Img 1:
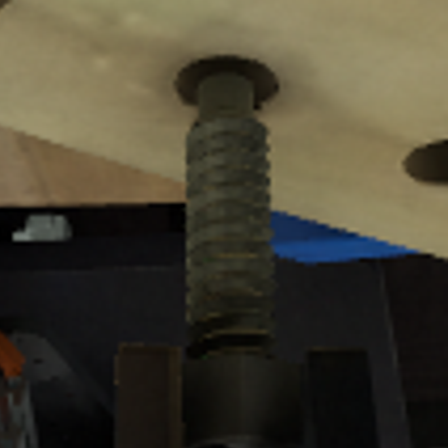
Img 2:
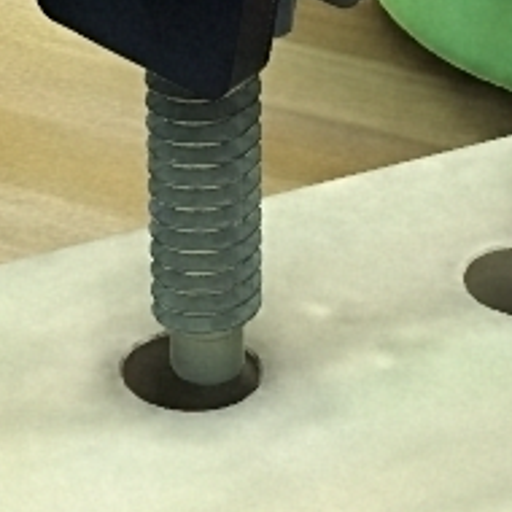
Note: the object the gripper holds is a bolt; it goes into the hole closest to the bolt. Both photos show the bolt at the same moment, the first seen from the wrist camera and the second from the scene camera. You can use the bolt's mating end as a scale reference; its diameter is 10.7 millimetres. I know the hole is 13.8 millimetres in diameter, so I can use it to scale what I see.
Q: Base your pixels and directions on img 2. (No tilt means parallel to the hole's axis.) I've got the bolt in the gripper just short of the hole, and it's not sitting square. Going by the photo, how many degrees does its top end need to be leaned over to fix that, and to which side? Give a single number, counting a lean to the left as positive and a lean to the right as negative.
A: -2°
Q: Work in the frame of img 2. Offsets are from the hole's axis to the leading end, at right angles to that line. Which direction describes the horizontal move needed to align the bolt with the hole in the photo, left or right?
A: Left
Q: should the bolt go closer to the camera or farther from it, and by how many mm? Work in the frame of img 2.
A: farther from the camera, 0.9 mm
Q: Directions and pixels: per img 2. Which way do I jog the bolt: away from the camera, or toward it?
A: away
